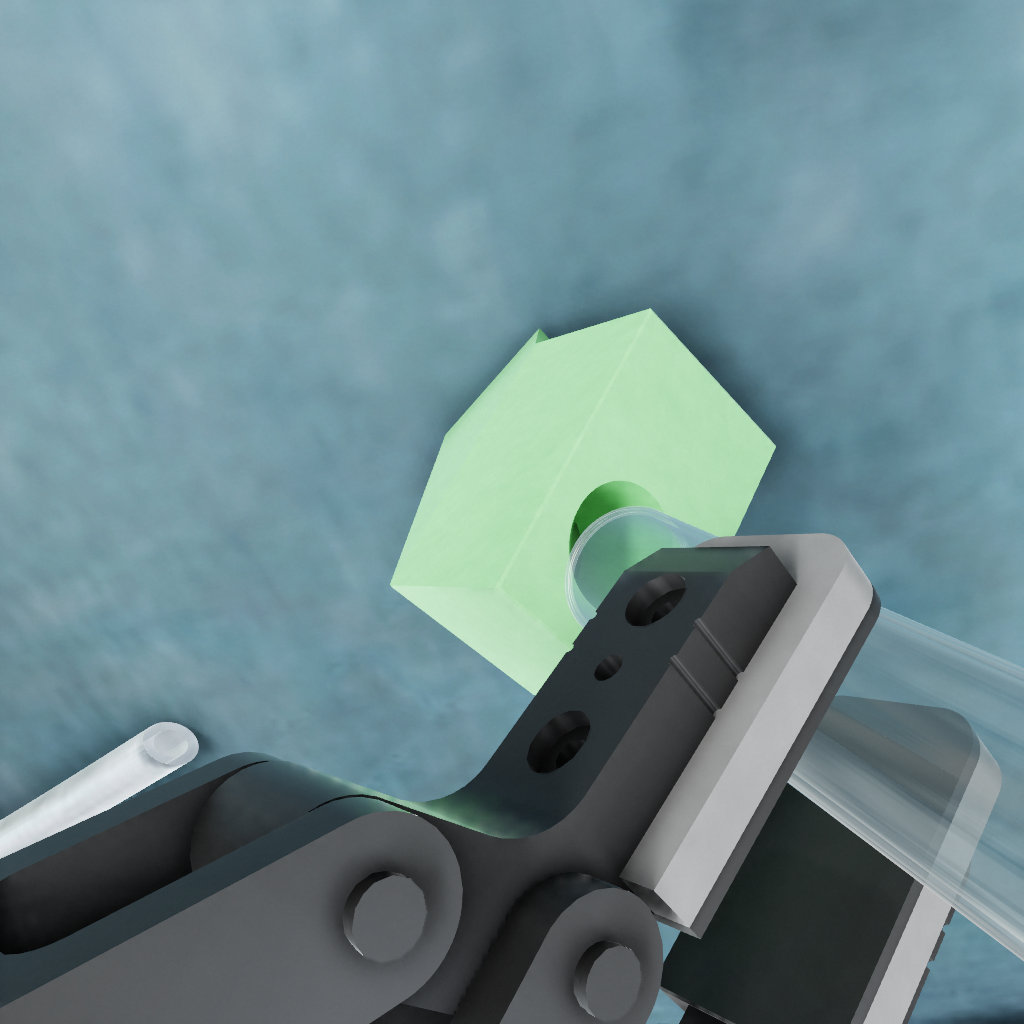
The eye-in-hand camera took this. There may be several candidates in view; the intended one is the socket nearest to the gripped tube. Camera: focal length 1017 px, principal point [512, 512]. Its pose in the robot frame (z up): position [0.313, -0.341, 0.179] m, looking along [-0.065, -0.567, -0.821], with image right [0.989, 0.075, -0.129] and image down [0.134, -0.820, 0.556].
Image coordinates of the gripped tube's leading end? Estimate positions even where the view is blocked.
[627, 574]

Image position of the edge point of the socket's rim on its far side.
[672, 548]

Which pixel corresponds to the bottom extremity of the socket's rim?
[624, 617]

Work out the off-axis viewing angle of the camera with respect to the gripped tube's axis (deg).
31

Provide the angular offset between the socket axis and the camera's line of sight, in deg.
41

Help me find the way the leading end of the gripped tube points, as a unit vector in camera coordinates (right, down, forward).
[-0.35, -0.21, 0.92]

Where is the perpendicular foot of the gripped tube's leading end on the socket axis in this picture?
[660, 548]

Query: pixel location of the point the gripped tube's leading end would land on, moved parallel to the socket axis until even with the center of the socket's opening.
[591, 573]

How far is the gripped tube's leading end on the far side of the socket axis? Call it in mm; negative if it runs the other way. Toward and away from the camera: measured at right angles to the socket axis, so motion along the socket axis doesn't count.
-6.4

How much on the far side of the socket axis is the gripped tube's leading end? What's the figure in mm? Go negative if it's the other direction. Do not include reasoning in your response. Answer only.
-6.4

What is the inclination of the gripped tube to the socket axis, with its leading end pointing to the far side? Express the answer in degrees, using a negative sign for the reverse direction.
14

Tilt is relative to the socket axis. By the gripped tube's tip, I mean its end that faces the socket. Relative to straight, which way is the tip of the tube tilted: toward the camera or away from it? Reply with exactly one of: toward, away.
away

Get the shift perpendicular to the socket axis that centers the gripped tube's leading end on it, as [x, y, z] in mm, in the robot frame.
[4.4, 1.2, -5.8]

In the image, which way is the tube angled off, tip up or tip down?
Tip up

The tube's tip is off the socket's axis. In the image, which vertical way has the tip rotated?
Up

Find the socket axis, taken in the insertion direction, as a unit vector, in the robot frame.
[-0.62, -0.54, -0.57]
